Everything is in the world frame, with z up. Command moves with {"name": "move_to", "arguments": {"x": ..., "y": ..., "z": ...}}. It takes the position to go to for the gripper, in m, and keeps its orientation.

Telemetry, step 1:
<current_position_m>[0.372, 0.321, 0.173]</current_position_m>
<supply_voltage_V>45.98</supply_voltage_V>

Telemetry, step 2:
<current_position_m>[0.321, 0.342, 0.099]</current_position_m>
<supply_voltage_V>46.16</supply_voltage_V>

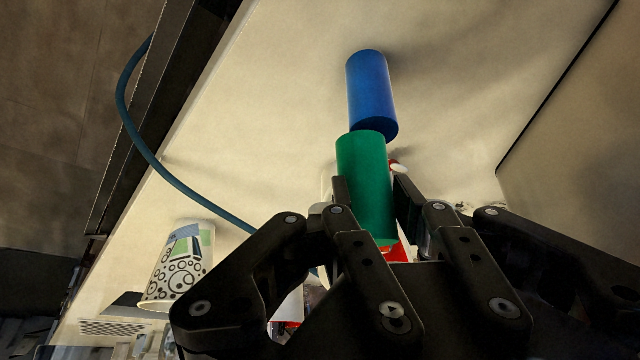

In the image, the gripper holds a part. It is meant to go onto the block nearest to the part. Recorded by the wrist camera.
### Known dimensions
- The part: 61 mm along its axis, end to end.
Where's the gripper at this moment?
[0.321, 0.342, 0.099]
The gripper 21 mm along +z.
{"name": "move_to", "arguments": {"x": 0.321, "y": 0.342, "z": 0.120}}
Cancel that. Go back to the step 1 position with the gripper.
{"name": "move_to", "arguments": {"x": 0.372, "y": 0.321, "z": 0.173}}
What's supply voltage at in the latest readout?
46.16 V
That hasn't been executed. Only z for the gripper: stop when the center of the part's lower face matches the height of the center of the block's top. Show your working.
Now at [0.321, 0.342, 0.099]
Move by [0.000, 0.000, -0.006]
x: 0.321 + 0.000 = 0.321
y: 0.342 + 0.000 = 0.342
z: 0.099 - 0.006 = 0.093
Final answer: {"name": "move_to", "arguments": {"x": 0.321, "y": 0.342, "z": 0.093}}
